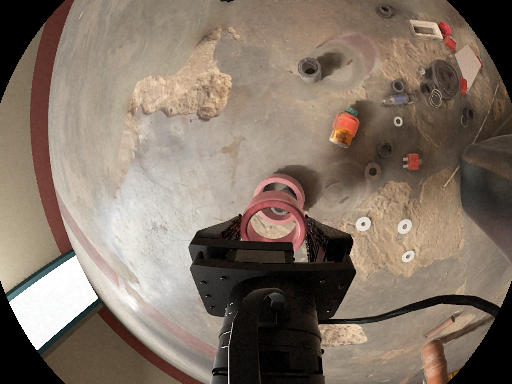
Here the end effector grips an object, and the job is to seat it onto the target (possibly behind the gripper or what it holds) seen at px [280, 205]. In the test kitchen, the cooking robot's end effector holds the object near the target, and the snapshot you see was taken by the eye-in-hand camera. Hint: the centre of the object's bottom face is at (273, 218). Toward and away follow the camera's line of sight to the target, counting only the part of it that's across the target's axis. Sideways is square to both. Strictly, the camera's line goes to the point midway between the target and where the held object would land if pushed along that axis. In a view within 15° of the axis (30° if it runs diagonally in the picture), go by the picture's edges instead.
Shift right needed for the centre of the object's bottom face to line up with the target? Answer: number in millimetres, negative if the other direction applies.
-0.6

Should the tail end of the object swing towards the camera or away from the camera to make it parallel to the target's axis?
Away

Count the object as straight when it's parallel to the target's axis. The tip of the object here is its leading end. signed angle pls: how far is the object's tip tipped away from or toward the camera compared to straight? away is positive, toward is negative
+6°

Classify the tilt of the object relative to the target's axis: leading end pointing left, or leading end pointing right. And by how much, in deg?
13° left

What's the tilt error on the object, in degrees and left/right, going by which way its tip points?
13° left

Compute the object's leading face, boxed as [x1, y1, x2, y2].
[243, 190, 303, 243]

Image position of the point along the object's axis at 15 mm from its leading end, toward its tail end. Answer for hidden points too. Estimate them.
(273, 225)

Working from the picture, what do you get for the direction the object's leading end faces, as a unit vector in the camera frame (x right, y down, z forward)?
[0.09, -0.32, 0.94]

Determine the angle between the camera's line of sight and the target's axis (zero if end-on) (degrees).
26

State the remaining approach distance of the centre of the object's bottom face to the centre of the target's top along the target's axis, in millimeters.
Hard to tell from this far: probably 18 to 44 mm. A closer look would help.

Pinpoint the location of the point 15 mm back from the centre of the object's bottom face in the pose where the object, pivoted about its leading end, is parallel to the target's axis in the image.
(270, 225)

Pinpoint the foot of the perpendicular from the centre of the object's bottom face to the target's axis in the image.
(273, 218)
